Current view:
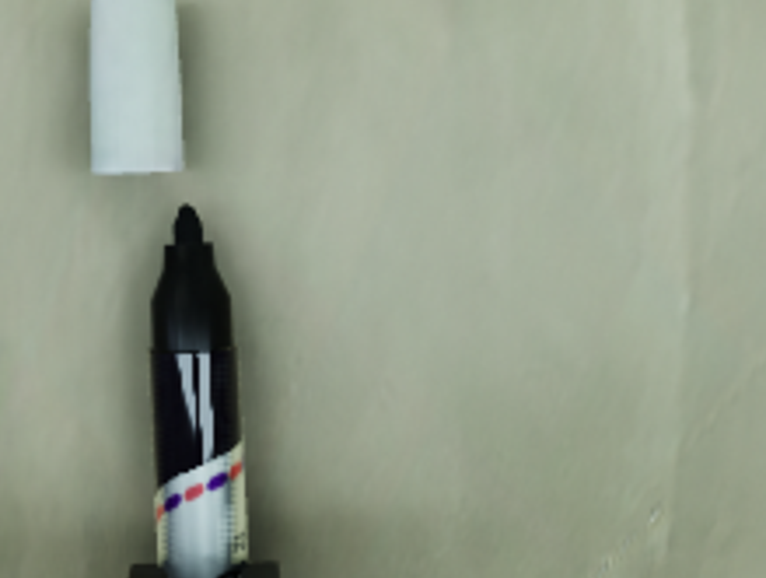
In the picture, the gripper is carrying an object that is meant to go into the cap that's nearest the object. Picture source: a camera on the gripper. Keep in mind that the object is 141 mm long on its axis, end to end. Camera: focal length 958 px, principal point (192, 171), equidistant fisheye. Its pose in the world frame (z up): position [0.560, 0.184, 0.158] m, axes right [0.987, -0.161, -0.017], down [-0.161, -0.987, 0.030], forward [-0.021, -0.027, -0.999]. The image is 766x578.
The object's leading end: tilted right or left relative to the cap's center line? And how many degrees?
1 degree left

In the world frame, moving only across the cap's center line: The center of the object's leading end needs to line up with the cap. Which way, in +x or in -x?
-x

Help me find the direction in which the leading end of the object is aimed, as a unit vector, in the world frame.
[0.11, 0.99, -0.10]

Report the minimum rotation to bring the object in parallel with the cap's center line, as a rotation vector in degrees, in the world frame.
[5, -1, -1]
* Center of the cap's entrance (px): (137, 171)
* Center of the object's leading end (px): (186, 203)
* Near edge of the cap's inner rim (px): (136, 172)
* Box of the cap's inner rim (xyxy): [93, 169, 181, 173]
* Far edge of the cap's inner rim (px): (138, 170)
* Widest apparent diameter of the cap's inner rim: 89 px
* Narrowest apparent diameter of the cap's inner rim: 2 px
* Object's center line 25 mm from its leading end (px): (193, 357)
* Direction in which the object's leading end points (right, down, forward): [-0.05, -1.00, 0.07]
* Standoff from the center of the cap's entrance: 5.5 mm
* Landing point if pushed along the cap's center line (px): (185, 169)
